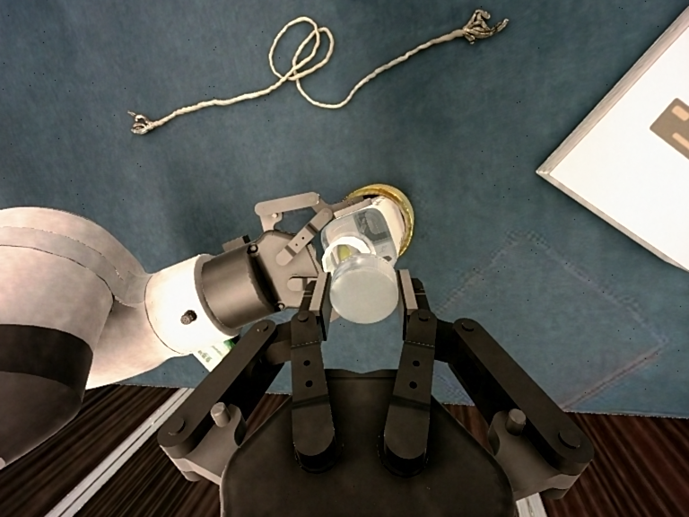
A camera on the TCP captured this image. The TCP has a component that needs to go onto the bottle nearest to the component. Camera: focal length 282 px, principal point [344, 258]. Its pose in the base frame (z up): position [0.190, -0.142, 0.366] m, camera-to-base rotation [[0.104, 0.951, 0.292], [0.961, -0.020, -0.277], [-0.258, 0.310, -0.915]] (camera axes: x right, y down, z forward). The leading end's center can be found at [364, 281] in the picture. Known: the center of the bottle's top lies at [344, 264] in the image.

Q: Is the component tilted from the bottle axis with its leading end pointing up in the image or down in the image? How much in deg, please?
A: 10° up

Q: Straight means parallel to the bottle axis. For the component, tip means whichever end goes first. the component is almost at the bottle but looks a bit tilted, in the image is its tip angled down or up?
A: its tip is angled up.

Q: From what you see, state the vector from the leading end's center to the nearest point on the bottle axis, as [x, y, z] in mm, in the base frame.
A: [-2.4, -19.4, 0.0]

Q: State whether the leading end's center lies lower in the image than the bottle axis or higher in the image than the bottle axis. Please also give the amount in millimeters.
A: 0 mm

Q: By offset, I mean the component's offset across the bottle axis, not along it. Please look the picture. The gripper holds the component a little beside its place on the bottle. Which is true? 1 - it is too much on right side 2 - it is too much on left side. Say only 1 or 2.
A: 1

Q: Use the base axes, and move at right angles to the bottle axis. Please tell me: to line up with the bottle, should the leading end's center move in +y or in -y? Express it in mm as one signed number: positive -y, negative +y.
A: 19

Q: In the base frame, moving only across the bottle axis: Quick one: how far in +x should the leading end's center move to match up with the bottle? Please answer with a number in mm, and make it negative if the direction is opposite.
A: -2

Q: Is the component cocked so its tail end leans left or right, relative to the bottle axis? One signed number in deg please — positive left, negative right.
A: -10

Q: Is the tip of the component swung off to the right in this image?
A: No.
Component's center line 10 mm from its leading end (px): [363, 290]
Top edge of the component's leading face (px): [364, 252]
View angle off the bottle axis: 25°
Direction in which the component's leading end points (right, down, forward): [0.08, -0.47, 0.88]
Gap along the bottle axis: 26 mm
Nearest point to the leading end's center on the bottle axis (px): [334, 277]
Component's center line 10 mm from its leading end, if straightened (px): [360, 287]
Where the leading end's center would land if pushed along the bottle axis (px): [371, 267]
